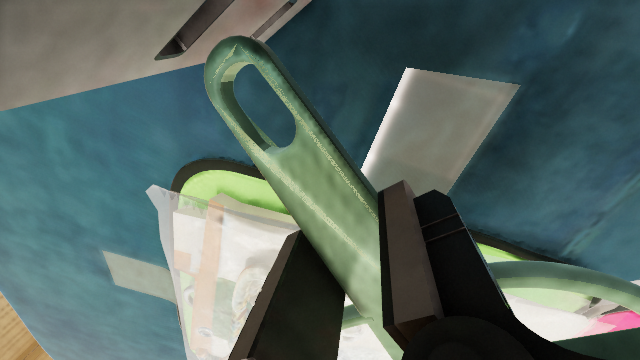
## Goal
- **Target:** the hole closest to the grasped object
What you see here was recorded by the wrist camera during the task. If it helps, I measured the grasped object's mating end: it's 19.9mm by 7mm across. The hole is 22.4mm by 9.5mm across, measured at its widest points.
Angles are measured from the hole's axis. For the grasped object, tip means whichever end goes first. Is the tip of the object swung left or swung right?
It's swung right.
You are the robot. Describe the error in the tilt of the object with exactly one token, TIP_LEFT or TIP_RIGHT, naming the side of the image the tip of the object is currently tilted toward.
TIP_RIGHT
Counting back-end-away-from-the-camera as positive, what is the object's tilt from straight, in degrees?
-10 degrees
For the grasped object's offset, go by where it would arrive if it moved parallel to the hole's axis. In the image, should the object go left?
Yes
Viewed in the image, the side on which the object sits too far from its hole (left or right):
Right
